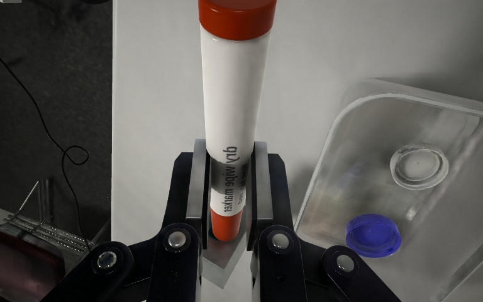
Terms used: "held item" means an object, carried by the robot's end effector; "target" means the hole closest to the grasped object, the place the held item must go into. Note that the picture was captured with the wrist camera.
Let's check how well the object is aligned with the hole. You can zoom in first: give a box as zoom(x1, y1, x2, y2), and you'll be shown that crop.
zoom(180, 170, 280, 270)
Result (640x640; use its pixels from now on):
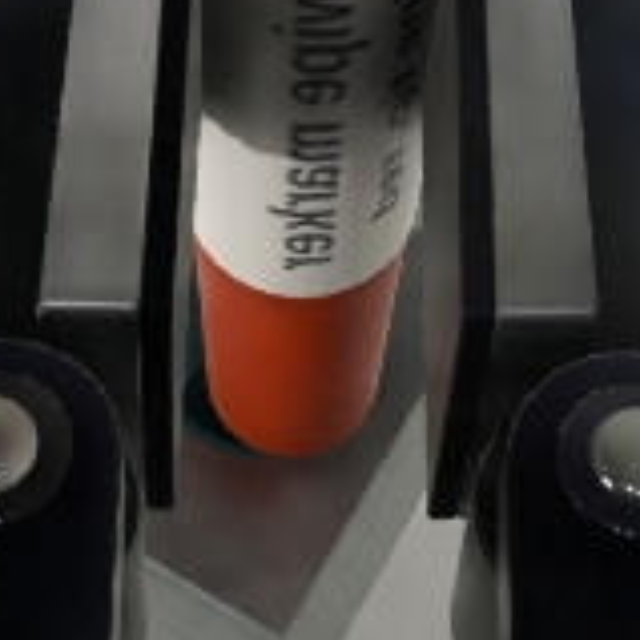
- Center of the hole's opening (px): (263, 348)
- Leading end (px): (292, 377)
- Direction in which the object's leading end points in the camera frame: [-0.06, 0.61, 0.79]
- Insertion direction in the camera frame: [-0.06, 0.61, 0.79]
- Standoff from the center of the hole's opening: 1.6 mm
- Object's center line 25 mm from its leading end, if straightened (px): (299, 254)
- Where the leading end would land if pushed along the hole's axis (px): (292, 383)

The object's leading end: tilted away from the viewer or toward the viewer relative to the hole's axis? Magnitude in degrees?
0°

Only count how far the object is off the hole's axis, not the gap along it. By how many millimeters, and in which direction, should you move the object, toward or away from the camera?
3.3 mm away from the camera

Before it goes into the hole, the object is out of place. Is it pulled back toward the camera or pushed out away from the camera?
Pulled back
